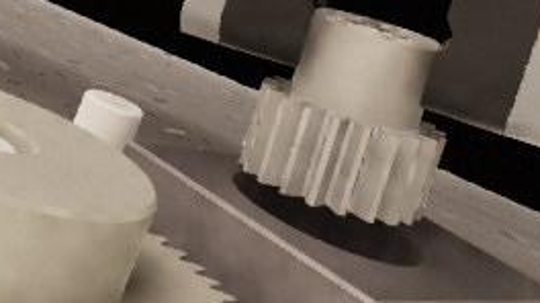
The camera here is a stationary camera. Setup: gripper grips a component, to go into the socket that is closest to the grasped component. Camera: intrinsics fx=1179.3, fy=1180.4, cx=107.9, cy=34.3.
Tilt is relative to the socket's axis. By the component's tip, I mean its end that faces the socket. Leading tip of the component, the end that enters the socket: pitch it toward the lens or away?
Toward the lens

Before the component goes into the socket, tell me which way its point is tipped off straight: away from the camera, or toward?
Away

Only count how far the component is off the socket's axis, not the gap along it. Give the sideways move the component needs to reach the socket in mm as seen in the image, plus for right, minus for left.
+1.2 mm

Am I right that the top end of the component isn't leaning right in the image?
Yes

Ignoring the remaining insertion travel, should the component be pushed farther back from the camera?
No.

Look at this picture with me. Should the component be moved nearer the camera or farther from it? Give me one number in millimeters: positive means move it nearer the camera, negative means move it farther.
+2.6 mm
